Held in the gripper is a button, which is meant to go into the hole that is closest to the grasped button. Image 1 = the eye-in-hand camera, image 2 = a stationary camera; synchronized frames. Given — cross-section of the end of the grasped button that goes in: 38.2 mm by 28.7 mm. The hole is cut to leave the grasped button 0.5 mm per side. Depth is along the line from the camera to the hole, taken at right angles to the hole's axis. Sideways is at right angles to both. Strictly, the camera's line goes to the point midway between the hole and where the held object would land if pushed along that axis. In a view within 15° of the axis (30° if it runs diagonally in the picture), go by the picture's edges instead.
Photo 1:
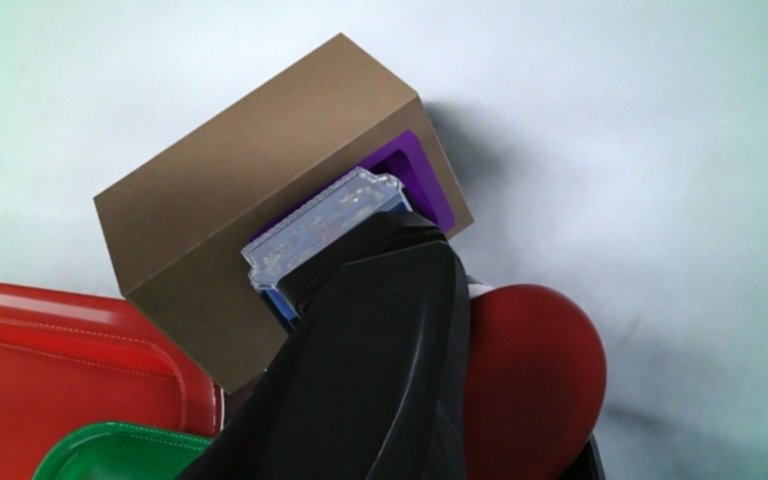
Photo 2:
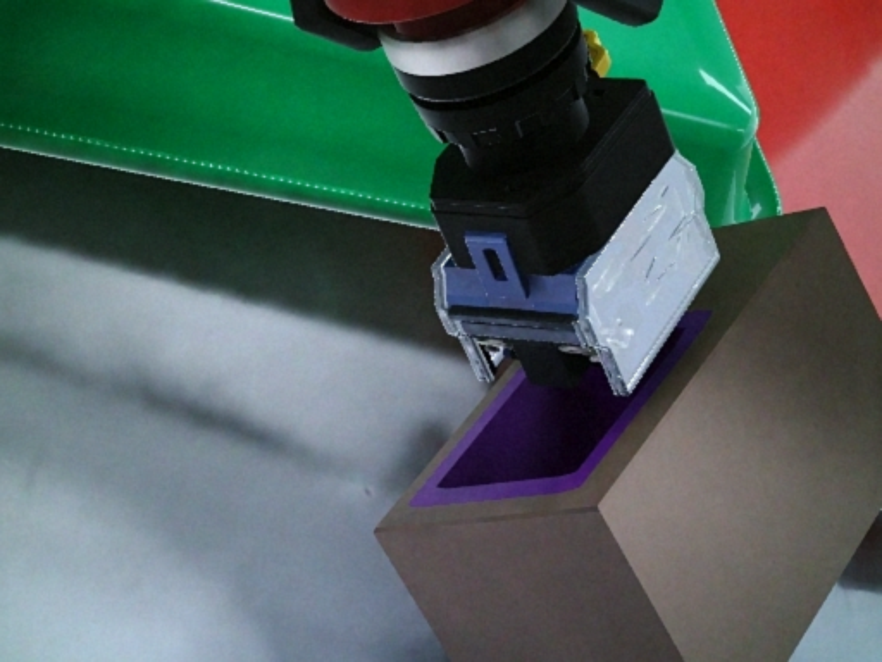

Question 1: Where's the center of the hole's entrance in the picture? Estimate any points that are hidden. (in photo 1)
(359, 231)
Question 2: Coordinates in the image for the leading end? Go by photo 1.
(330, 253)
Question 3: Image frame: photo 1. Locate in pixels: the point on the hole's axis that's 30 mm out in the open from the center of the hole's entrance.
(415, 300)
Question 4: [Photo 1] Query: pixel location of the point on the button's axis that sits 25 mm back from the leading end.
(375, 293)
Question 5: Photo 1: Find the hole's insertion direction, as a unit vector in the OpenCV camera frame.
[-0.44, -0.52, 0.73]
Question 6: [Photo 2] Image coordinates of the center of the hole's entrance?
(562, 406)
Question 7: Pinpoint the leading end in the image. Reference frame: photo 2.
(600, 319)
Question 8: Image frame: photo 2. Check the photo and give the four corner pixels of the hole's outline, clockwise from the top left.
(550, 347), (691, 324), (577, 474), (432, 490)
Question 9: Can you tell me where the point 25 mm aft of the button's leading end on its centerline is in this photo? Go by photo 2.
(548, 194)
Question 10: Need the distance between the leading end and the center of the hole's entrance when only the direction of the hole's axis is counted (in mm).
9.3
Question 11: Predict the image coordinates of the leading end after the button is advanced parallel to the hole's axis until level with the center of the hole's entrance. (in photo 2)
(626, 367)
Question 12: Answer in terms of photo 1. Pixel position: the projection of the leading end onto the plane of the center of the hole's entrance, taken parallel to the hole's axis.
(315, 232)
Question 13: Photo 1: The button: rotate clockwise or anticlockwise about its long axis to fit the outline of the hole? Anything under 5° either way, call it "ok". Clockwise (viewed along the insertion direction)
ok
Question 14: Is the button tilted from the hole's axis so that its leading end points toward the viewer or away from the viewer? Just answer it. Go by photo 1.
Away
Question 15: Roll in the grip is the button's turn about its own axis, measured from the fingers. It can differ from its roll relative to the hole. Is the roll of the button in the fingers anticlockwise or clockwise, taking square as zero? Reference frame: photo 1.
Clockwise
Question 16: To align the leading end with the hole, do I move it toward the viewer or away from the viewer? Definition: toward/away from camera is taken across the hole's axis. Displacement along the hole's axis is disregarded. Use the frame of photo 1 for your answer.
Away
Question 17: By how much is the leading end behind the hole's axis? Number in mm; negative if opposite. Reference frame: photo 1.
-8.1
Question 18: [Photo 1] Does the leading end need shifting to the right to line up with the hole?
Yes
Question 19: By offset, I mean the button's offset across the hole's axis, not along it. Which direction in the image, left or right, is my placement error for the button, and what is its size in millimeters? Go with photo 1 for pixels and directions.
Left, 8.8 mm
